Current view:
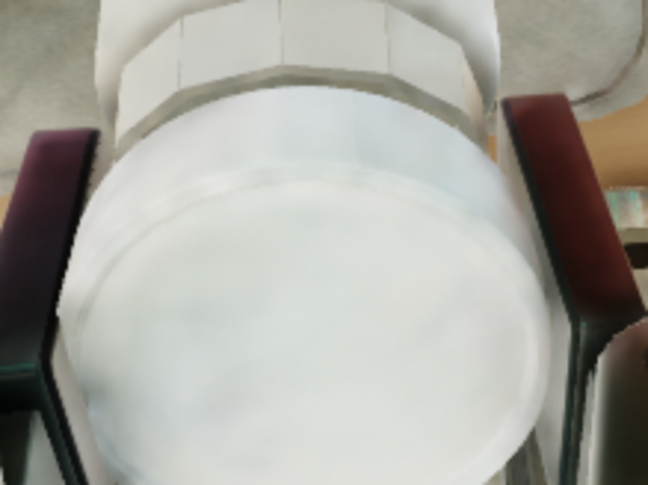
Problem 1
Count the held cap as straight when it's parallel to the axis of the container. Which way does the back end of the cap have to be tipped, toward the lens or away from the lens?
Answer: Away from the lens

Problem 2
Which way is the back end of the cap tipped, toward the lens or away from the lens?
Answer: Toward the lens

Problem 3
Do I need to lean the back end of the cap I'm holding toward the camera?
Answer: No.
